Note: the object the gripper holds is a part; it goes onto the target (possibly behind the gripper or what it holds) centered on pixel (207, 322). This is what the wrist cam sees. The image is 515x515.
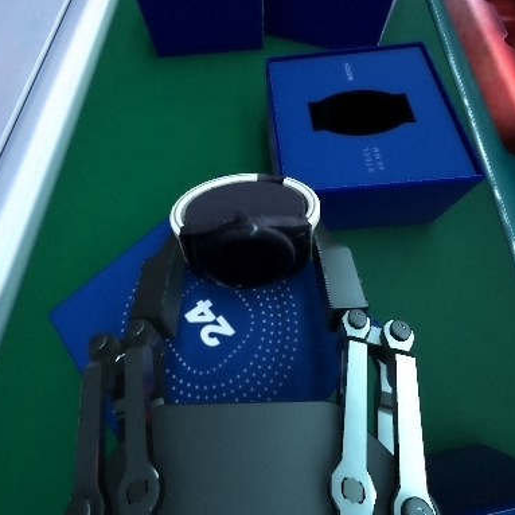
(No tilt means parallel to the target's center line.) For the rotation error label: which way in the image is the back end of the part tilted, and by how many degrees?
Left, 2°
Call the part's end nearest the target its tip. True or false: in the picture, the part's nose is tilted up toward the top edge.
False
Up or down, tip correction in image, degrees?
Up 24°
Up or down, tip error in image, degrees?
Down 24°
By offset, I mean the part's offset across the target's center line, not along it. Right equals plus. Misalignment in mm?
22.9 mm
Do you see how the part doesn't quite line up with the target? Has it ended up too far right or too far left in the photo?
It's ended up too far right.
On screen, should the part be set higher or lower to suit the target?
lower
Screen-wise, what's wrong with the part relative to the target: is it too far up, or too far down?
It's too far up on the screen.
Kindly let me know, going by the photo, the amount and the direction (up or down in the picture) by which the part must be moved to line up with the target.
Down, 16.0 mm
